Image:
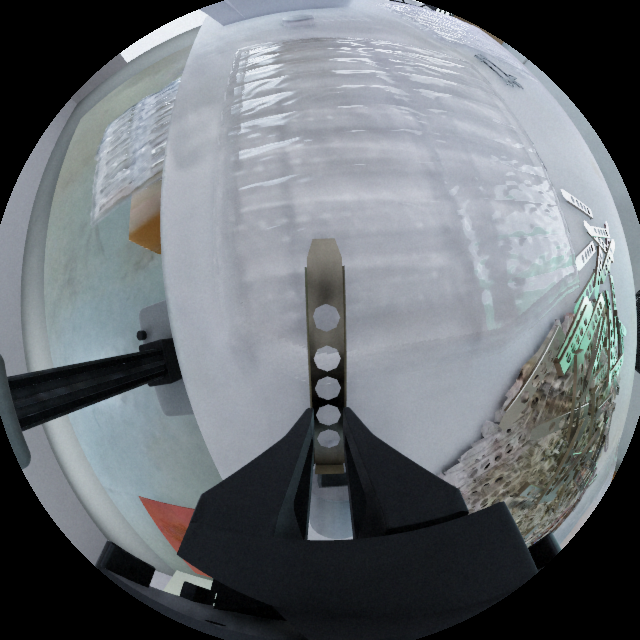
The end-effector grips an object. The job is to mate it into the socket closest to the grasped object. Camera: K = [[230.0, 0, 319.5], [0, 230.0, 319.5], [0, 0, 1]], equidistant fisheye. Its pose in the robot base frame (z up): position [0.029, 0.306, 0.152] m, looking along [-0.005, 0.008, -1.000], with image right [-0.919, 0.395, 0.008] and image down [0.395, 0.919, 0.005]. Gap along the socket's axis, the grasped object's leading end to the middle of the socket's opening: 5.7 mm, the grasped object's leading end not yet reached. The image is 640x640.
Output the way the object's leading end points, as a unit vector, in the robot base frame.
[0.36, 0.92, -0.13]
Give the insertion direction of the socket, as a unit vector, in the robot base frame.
[0.36, 0.93, 0.00]
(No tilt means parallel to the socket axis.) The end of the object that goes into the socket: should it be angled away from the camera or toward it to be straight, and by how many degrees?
Toward the camera, 7.4°
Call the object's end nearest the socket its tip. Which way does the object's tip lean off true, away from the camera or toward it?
Away
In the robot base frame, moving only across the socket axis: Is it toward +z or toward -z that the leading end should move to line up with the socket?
+z
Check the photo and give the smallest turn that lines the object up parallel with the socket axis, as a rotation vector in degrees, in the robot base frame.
[7, -3, 0]
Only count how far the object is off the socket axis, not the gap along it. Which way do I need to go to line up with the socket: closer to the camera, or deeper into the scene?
Closer to the camera.
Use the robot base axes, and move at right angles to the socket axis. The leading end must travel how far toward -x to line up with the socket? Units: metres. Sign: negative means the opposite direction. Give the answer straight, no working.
+0.004
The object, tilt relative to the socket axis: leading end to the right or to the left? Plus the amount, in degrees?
0.7 deg left
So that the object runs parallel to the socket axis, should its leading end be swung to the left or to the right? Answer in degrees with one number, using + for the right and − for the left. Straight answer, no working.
+0.7
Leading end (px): (329, 469)
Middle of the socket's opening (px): (338, 479)
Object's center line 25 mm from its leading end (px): (328, 434)
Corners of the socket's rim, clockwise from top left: (320, 474), (355, 472), (358, 484), (320, 486)
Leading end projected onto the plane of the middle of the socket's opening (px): (329, 476)
